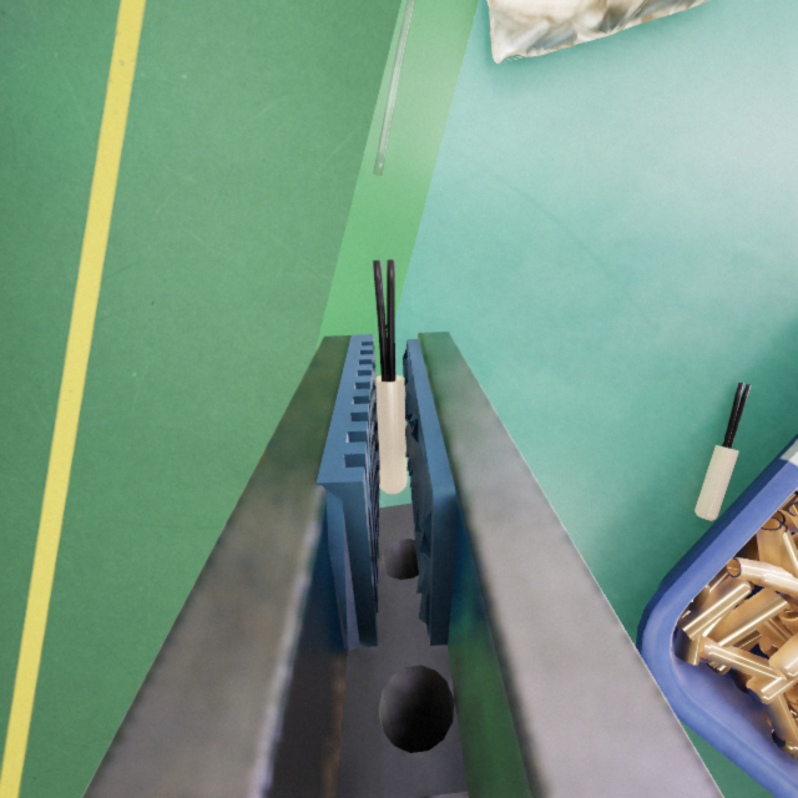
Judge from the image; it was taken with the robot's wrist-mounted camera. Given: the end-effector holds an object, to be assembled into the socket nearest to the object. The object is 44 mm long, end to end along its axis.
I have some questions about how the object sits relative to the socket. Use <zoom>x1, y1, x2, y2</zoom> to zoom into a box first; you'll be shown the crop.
<zoom>250, 280, 600, 630</zoom>
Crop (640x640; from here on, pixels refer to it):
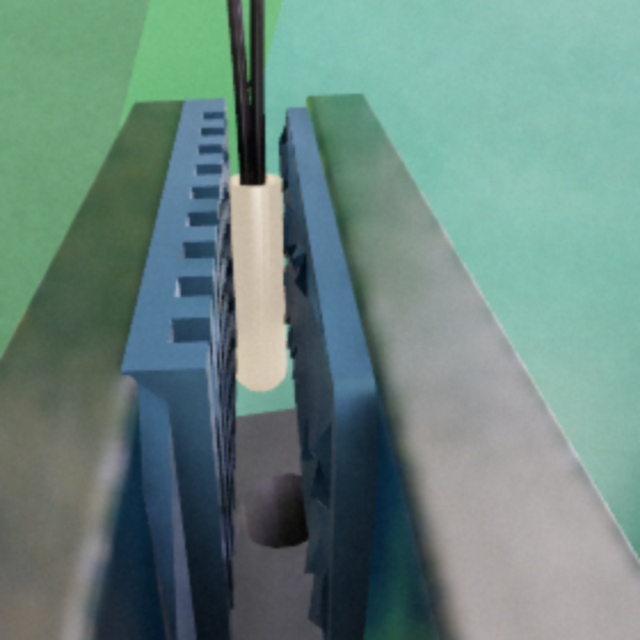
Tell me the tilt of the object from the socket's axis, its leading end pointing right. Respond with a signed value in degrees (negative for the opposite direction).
-7
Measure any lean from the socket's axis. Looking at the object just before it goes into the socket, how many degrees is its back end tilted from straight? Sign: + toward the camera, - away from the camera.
-4°
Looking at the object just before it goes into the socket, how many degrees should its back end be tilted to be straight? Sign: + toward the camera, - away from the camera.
+4°
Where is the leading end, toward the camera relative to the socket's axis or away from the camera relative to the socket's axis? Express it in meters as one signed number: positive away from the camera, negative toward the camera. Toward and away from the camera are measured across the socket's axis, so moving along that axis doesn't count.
-0.0010
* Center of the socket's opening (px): (283, 508)
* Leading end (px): (261, 382)
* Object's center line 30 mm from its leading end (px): (250, 110)
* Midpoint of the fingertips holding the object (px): (254, 207)
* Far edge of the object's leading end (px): (258, 369)
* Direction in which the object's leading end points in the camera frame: [0.03, 0.95, 0.30]
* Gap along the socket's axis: 0.0192 m
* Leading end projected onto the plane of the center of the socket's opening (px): (284, 514)
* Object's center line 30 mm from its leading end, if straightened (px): (215, 118)
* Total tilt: 8 degrees
